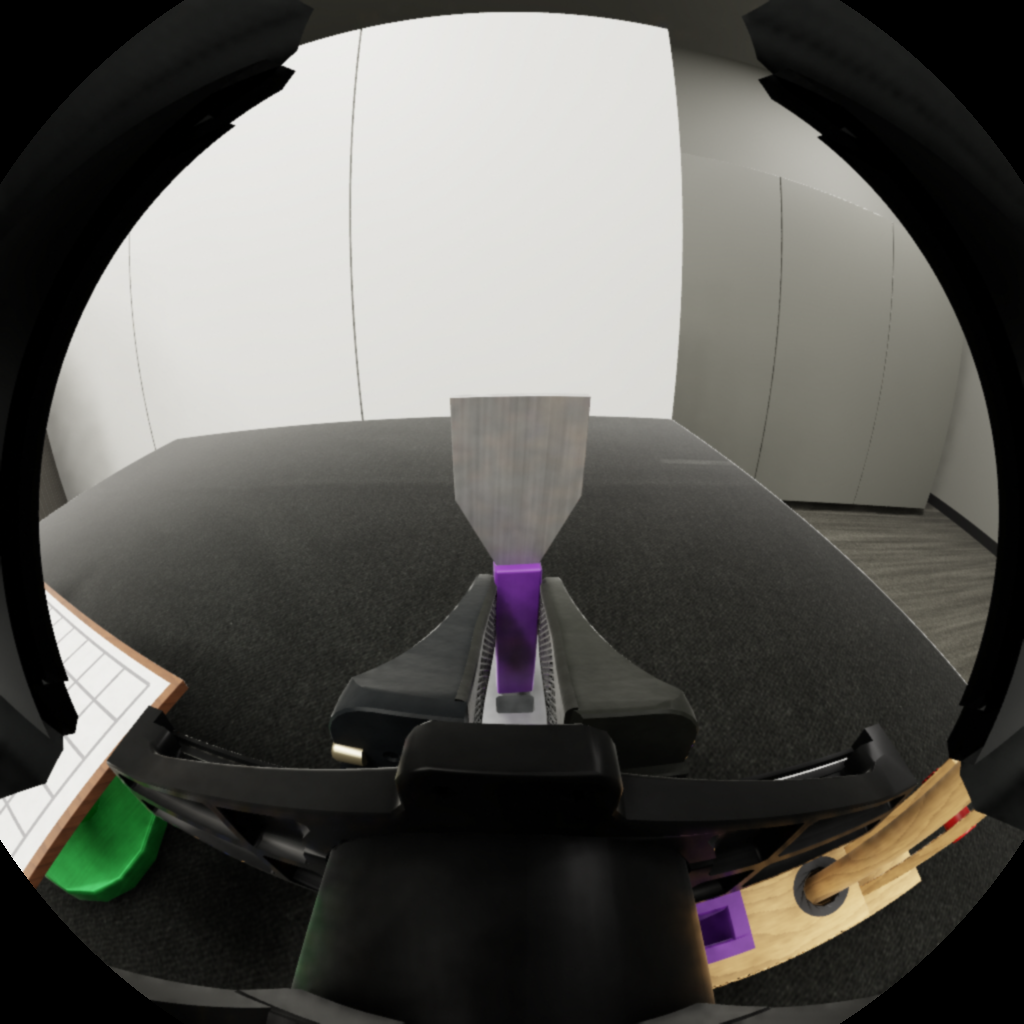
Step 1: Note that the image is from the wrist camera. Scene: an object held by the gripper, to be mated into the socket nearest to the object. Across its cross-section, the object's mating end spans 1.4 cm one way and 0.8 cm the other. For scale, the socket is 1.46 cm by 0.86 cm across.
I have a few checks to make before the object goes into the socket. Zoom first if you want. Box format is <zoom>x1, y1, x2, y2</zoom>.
<zoom>400, 600, 580, 780</zoom>
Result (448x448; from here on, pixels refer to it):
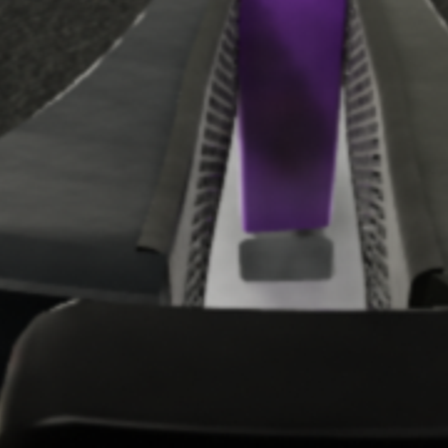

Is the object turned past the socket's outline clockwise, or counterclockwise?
counterclockwise

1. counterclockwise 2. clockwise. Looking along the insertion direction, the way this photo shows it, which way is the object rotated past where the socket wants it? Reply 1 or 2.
1

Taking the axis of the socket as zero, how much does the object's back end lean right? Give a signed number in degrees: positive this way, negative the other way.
+1

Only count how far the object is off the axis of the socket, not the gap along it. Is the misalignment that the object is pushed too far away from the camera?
Yes

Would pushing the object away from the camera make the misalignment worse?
Yes

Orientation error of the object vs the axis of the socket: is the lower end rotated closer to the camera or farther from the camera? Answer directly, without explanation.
Farther

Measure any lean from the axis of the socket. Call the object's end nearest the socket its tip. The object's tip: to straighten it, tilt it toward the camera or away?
Toward, by 4°.
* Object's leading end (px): (284, 213)
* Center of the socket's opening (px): (286, 259)
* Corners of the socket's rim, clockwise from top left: (238, 238), (332, 236), (335, 279), (238, 282)
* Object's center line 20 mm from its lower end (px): (286, 134)
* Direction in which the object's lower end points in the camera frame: [-0.01, 0.86, 0.51]
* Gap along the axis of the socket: 2.1 mm
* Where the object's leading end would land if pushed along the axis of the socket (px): (284, 221)
